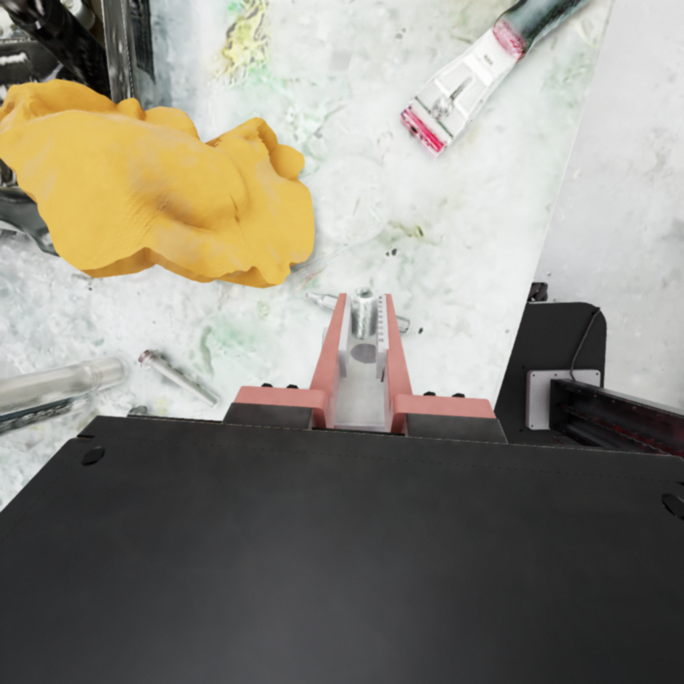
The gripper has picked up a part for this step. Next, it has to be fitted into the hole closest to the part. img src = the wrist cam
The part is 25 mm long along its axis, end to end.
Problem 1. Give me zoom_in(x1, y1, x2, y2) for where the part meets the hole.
zoom_in(300, 250, 420, 370)
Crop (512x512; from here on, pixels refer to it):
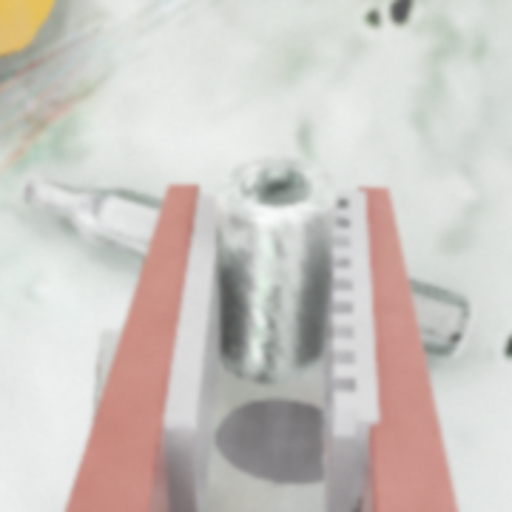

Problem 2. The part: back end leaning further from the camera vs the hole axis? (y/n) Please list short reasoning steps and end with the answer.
If it were straight, the part would be seen about 55° from end-on
It's seen about 48° from end-on
Its back end leans 55 - 48 = 7° nearer to the camera, so its leading end points further from the camera
So: No

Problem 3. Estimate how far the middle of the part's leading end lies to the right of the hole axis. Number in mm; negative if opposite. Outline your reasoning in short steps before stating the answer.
Leading end at (272, 353), hole at (285, 442)
Gap along the axis ≈ 12.1 mm
Pushed straight in, it lands at (262, 427)
Its miss has a component of 24.8 px to the left
Scale that way ≈ 7.52 px/mm
Offset = 24.8 / 7.52 = 3.3 mm
So: -3.3

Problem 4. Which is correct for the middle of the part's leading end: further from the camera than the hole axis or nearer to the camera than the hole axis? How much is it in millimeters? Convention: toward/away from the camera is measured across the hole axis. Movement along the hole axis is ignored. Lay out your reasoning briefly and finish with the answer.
Leading end at (272, 353), hole at (285, 442)
Gap along the axis ≈ 12.1 mm
Pushed straight in, it lands at (262, 427)
Its miss has a component of 11.2 px further from the camera
Scale that way ≈ 4.72 px/mm
Offset = 11.2 / 4.72 = 2.4 mm
So: 2.4 mm further

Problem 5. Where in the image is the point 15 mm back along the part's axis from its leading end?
(274, 260)

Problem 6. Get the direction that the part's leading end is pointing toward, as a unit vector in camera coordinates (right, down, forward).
[0.04, 0.71, 0.70]

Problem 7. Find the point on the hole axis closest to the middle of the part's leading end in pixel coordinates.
(296, 368)
